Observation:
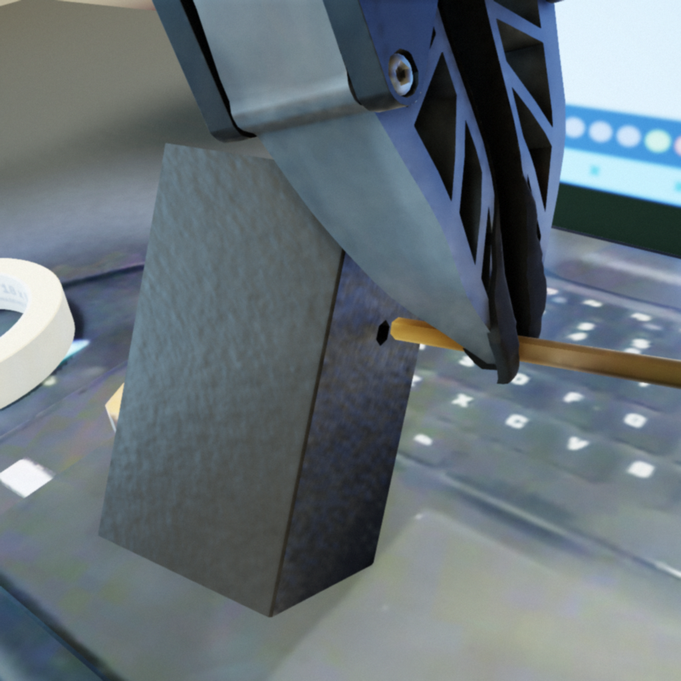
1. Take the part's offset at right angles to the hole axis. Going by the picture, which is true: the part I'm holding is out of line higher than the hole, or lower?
higher
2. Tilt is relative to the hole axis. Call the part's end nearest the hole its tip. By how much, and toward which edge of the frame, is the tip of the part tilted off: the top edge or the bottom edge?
4° toward the bottom edge
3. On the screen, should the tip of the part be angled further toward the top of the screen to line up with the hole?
Yes
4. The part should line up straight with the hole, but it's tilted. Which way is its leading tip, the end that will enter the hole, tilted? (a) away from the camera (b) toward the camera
a
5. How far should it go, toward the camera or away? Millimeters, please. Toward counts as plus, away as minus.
-1.2 mm
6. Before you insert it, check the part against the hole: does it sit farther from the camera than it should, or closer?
Closer
